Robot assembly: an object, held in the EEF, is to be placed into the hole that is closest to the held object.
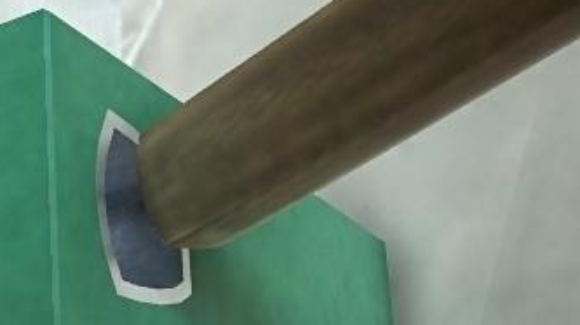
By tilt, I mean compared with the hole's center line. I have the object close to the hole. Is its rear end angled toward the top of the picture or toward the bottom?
Top
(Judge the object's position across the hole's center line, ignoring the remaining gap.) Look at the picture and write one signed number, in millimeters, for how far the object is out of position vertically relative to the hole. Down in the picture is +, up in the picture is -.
-1 mm
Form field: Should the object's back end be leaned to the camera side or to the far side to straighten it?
The back end should be leaned 6° to the far side.
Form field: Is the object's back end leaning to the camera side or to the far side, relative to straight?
The back end leans 6° to the camera side.
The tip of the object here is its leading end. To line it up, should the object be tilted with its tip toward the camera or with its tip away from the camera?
Tilt it 6° with its tip toward the camera.
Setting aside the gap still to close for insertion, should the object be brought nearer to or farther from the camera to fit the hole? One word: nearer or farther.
nearer
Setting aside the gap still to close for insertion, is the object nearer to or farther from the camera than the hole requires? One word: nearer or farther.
farther
